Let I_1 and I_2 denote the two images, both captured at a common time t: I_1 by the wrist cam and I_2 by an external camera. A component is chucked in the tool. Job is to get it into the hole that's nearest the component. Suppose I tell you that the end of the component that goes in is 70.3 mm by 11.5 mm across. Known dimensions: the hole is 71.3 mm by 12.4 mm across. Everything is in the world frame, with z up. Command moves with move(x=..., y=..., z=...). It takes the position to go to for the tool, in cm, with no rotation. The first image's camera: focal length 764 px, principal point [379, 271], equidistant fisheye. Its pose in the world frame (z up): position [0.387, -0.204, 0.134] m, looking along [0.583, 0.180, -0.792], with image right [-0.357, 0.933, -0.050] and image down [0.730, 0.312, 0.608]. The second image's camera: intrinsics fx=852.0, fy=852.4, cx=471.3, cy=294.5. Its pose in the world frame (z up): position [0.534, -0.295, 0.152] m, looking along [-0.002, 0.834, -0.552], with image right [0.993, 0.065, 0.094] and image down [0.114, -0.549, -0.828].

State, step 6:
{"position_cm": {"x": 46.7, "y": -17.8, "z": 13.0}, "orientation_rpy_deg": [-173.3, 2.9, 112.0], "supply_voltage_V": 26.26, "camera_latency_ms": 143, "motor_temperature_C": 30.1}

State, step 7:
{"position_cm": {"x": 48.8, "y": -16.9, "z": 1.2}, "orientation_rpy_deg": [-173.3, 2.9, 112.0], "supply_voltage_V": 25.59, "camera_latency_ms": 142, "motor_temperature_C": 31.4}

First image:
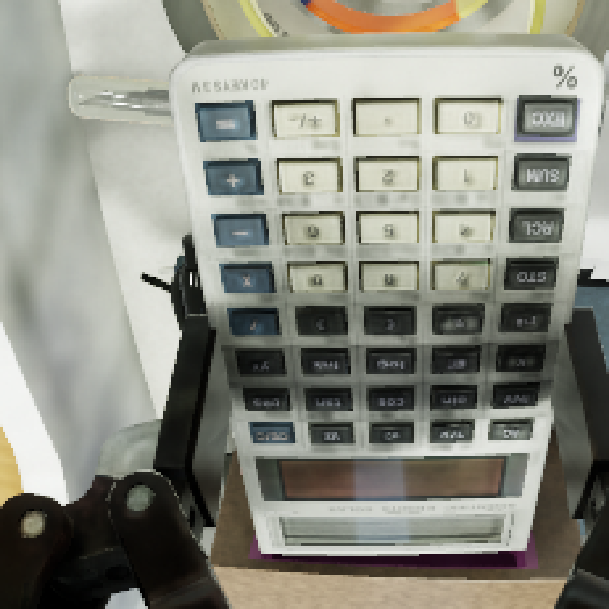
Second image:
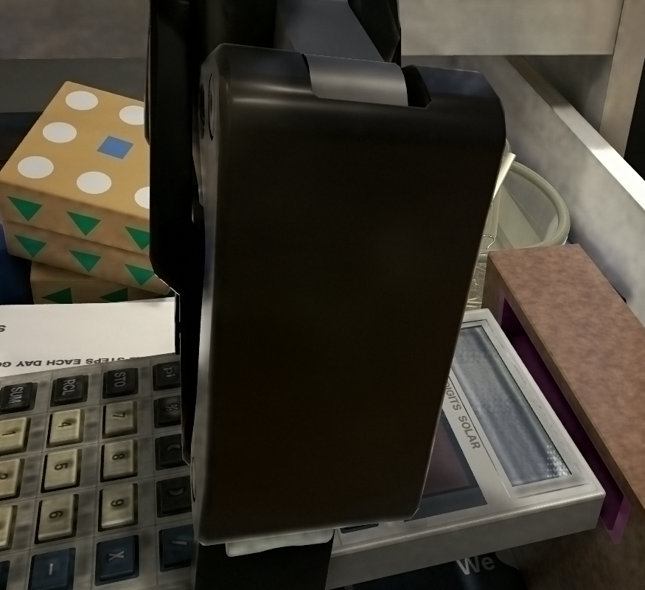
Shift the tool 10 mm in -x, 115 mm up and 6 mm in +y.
move(x=47.8, y=-16.3, z=12.7)

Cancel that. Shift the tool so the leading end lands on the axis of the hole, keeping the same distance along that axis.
move(x=48.8, y=-16.9, z=1.2)
